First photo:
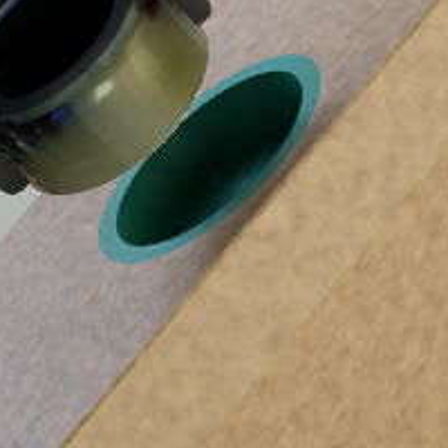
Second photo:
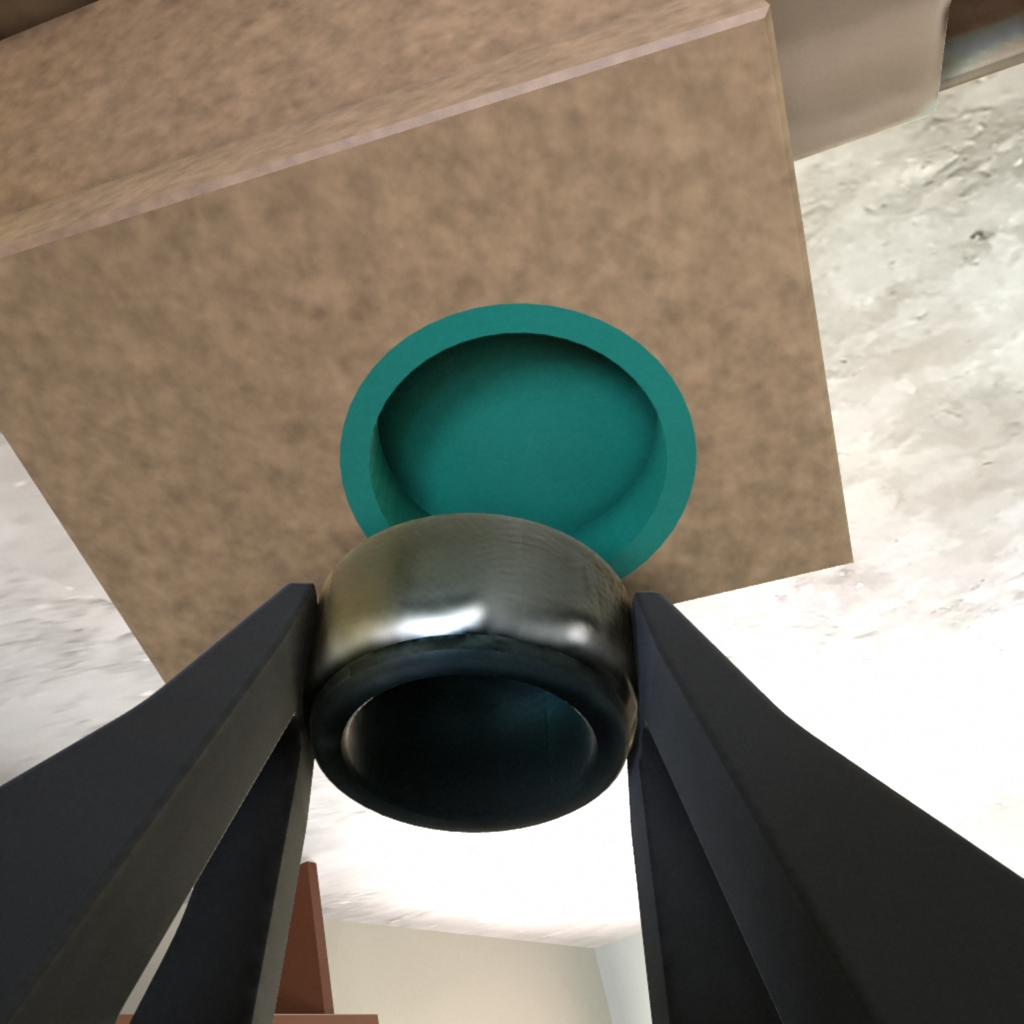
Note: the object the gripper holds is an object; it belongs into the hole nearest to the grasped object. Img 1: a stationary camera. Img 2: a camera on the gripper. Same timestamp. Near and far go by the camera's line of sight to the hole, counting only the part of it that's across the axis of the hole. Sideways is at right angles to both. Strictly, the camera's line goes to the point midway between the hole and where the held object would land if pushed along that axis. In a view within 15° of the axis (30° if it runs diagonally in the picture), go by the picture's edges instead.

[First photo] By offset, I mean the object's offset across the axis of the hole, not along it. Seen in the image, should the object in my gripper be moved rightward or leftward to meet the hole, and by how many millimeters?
Rightward, 5 mm

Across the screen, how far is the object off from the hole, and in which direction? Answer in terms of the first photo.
5 mm to the left

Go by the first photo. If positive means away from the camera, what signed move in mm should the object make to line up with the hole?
+8 mm

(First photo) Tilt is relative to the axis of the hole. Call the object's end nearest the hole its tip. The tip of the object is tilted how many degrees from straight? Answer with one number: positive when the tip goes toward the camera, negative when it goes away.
-9°
